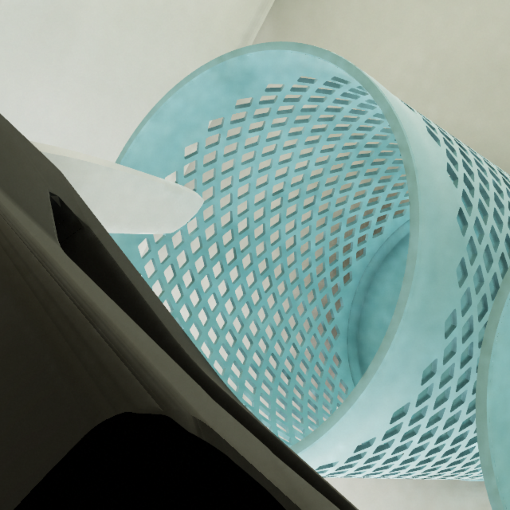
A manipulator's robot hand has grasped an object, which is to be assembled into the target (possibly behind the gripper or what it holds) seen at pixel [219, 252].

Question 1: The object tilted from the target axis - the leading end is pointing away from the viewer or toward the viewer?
Away

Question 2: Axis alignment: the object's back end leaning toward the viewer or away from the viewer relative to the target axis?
Toward

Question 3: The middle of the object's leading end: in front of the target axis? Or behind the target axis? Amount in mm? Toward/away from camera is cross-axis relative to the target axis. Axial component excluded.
2 mm in front

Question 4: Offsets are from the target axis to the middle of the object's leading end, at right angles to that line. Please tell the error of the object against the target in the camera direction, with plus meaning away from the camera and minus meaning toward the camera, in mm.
-2 mm

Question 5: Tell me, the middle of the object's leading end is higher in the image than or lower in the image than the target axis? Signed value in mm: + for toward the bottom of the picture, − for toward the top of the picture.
-5

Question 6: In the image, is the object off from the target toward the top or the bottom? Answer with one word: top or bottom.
top
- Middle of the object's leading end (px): [188, 214]
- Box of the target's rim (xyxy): [85, 50, 409, 467]
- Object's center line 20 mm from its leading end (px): [155, 207]
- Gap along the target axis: 13 mm
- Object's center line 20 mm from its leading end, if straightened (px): [112, 187]
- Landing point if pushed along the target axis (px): [233, 229]
